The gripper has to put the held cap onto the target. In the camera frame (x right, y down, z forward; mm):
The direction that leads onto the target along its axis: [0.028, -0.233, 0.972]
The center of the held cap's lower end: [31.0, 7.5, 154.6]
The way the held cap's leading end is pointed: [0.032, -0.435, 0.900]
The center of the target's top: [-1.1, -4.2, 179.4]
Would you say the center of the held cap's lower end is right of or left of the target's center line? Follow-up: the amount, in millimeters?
32.8 mm right

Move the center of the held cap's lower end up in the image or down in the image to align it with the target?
up

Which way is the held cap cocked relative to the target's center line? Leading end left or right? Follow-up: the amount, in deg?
0°

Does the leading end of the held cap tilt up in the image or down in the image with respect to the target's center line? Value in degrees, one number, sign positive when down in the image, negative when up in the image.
-12
